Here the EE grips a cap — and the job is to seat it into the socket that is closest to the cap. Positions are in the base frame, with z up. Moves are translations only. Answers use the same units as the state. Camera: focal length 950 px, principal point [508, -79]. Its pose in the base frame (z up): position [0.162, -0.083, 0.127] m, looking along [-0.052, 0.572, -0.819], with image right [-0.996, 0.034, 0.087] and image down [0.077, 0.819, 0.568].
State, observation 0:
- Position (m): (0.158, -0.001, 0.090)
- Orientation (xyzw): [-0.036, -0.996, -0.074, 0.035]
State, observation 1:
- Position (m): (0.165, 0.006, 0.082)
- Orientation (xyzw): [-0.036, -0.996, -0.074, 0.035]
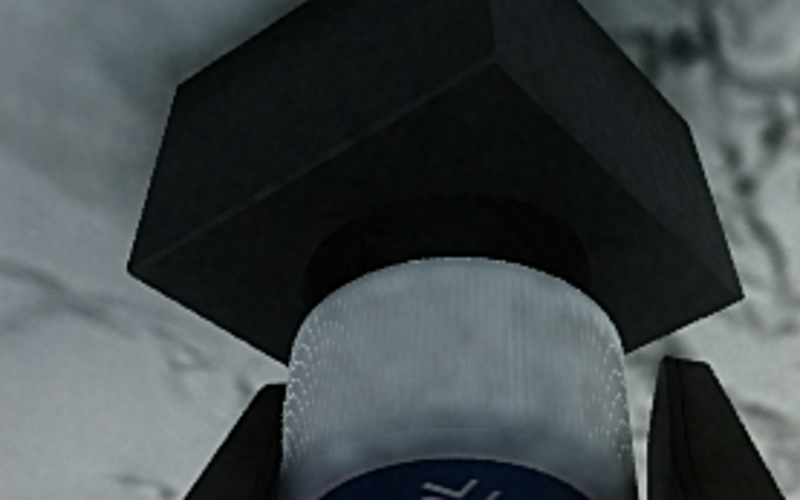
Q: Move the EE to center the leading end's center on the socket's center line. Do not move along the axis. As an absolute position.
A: (0.166, 0.015, 0.082)
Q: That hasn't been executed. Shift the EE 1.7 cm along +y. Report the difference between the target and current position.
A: (0.000, 0.017, 0.000)
